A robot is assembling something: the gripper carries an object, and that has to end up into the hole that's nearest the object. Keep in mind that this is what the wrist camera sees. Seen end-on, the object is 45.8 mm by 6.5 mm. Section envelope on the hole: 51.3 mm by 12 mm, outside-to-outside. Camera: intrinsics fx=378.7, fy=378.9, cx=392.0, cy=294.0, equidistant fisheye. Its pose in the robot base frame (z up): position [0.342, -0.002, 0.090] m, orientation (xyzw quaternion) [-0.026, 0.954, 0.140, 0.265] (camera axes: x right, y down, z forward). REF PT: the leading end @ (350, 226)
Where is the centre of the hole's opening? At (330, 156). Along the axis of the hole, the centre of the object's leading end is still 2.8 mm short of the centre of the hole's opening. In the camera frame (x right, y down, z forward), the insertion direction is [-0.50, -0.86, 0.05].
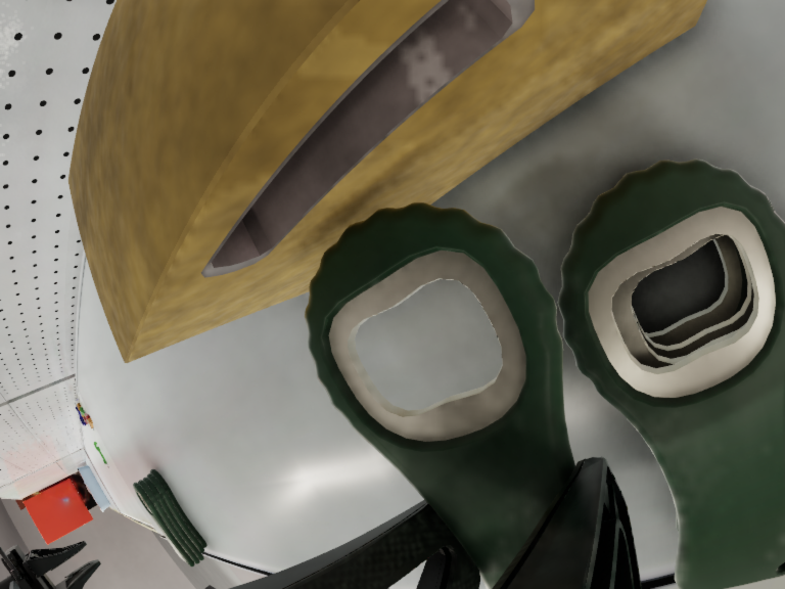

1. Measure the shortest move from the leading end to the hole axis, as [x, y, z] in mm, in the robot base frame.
[-11.8, -8.0, 16.7]
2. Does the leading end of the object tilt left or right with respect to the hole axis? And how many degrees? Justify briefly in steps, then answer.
Leading end at (350, 226)
50 mm back along its center line: (496, 474)
If it were straight, that would be at (493, 473)
The difference has a component of 2.1 px right
At about 5.68 px/mm, that's 2.1 / 5.68 = 0.4 mm
Its tail end leans asin(0.4 / 50) = 0° that way
Answer: 0°
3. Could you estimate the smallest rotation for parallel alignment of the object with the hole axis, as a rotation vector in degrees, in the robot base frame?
[-1, -1, -1]
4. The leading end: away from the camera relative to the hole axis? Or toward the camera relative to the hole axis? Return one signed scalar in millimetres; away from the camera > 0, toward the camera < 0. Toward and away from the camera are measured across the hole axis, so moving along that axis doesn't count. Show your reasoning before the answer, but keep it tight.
Leading end at (350, 226), hole at (330, 156)
Gap along the axis ≈ 2.8 mm
Pushed straight in, it lands at (342, 213)
Its miss has a component of 53.0 px away from the camera
Scale that way ≈ 2.42 px/mm
Offset = 53.0 / 2.42 = 21.9 mm
Answer: 21.9
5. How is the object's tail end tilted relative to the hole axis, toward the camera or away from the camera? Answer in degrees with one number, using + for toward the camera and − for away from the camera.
2
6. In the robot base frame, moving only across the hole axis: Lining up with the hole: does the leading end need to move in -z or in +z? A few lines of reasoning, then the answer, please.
Move right ≈ 2.5 mm, along [-0.69, -0.47, -0.56]
Move away from the camera ≈ -21.9 mm, along [0.46, 0.31, -0.83]
z: 2.5 × -0.56 + -21.9 × -0.83 = 16.8 mm
Answer: +z
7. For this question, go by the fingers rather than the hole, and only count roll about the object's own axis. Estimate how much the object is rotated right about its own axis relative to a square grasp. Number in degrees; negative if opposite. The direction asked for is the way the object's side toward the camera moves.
5
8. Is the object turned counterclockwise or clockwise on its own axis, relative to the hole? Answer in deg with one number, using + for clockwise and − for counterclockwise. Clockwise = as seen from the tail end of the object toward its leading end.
5
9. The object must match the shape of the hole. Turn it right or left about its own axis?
left
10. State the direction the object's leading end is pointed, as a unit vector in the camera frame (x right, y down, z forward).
[-0.51, -0.86, 0.07]
